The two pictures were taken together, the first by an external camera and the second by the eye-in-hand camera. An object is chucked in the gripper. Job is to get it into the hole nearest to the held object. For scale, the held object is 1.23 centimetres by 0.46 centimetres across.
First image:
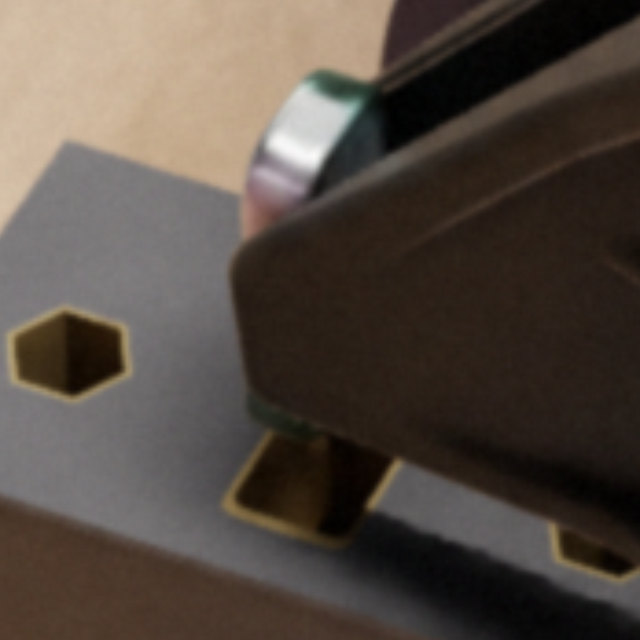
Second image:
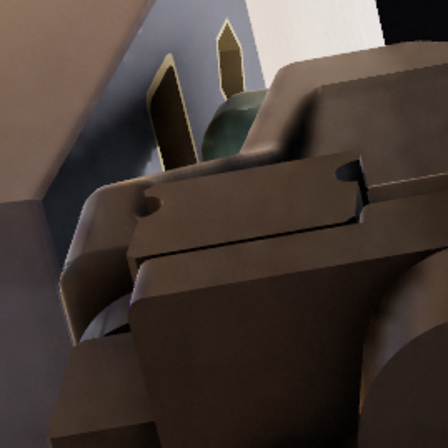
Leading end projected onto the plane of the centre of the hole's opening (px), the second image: [193, 177]
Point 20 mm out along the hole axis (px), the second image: [429, 143]
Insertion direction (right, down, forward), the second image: [-0.97, 0.14, 0.21]

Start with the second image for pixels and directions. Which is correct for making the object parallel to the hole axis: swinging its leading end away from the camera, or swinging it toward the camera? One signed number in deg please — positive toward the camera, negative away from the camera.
0

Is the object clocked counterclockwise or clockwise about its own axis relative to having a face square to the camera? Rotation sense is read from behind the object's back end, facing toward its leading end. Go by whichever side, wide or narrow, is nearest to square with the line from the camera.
Counterclockwise
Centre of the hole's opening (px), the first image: [337, 442]
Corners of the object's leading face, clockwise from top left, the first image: [321, 335], [385, 357], [312, 462], [248, 438]
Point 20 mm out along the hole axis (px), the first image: [338, 219]
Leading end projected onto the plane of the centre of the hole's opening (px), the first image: [317, 414]

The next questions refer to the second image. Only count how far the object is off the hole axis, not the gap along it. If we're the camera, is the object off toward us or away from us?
away from us

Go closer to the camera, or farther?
Closer.
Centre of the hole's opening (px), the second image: [182, 171]
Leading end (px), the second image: [211, 175]
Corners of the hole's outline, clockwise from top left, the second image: [171, 60], [215, 234], [194, 284], [148, 104]
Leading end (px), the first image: [317, 398]

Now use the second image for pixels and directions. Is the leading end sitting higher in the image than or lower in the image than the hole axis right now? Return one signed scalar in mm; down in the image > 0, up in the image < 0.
+1

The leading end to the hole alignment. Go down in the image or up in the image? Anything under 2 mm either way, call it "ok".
ok
